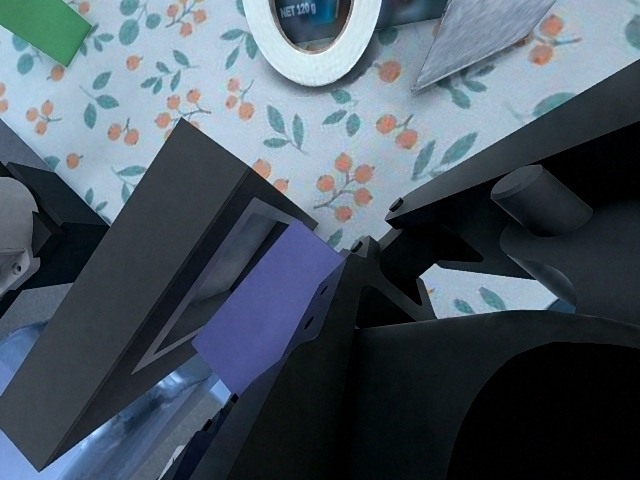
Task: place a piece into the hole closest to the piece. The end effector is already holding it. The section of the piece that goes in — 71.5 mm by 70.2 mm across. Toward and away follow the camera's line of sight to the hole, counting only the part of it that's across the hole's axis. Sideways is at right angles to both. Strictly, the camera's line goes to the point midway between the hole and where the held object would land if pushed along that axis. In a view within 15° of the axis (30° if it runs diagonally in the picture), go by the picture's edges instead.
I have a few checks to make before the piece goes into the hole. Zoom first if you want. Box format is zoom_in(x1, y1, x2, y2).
zoom_in(70, 130, 400, 460)
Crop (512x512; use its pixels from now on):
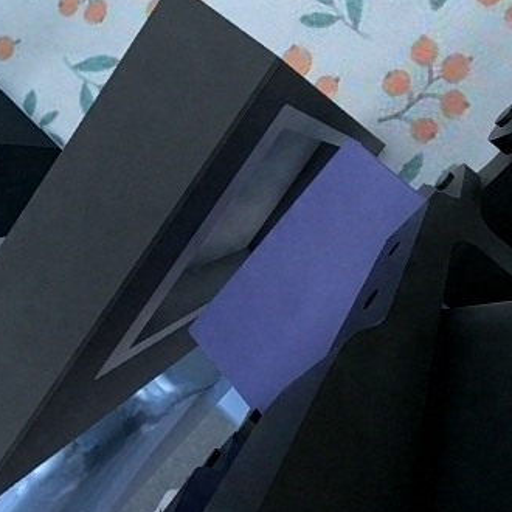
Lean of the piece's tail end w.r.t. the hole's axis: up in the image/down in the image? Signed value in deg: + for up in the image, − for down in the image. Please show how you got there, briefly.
Leading end at (316, 226)
20 mm back along its center line: (352, 261)
If it were straight, that would be at (356, 258)
The difference has a component of 4.7 px down in the image
At about 2.71 px/mm, that's 4.7 / 2.71 = 1.7 mm
Its tail end leans asin(1.7 / 20) = 5° that way, so its leading end points up in the image
Answer: -5
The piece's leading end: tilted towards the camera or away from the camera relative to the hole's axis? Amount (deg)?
away, 5°
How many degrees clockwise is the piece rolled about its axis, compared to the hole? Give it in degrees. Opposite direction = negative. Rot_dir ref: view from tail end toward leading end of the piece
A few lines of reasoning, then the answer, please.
Across its leading end, its midline runs from (258, 296) to (374, 158)
Matched to the hole, that would run from (262, 293) to (372, 157)
So it's rolled about 5° clockwise
Answer: 5
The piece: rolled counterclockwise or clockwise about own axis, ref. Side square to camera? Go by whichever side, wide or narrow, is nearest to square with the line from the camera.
counterclockwise
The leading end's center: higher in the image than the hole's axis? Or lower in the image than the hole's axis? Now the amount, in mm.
higher, 8.2 mm
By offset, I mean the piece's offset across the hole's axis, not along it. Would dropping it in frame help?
Yes
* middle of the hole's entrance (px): (274, 221)
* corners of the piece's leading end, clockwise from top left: (349, 134), (387, 171), (298, 277), (183, 331)
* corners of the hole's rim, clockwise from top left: (283, 127), (353, 151), (270, 266), (126, 352)
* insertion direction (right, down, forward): [-0.80, -0.59, 0.11]
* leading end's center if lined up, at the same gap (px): (302, 244)
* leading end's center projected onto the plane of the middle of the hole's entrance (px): (288, 204)
